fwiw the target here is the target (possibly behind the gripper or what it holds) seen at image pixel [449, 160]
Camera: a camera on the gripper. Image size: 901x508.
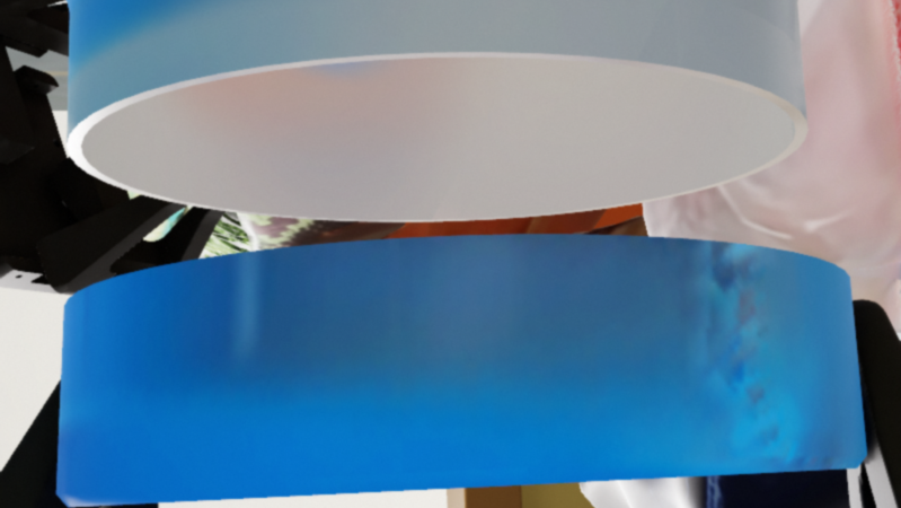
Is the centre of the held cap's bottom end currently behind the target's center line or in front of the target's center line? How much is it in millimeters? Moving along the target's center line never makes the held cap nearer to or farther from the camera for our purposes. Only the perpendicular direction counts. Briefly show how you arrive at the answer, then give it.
Leading end at [469, 310], target at [449, 160]
Gap along the axis ≈ 14.8 mm
Pushed straight on, it lands at [464, 171]
Its miss has a component of 11.2 px away from the viewer
Scale that way ≈ 2.06 px/mm
Offset = 11.2 / 2.06 = 5.4 mm
Answer: behind, 5.4 mm
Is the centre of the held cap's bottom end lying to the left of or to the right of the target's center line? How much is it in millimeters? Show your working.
Leading end at [469, 310], target at [449, 160]
Gap along the axis ≈ 14.8 mm
Pushed straight on, it lands at [464, 171]
Its miss has a component of 14.4 px to the right
Scale that way ≈ 9.64 px/mm
Offset = 14.4 / 9.64 = 1.5 mm
Answer: right, 1.5 mm
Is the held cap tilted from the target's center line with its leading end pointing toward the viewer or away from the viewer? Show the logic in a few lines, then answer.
If it were straight, the held cap would be seen about 84° from end-on
It's seen about 82° from end-on
Its back end leans 84 - 82 = 2° toward the viewer, so its leading end points away from the viewer
Answer: away
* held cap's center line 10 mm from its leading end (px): [472, 407]
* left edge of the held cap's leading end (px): [82, 324]
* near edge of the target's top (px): [443, 51]
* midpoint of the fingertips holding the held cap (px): [476, 346]
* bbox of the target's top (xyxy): [68, 53, 807, 221]
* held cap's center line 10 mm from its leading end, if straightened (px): [472, 407]
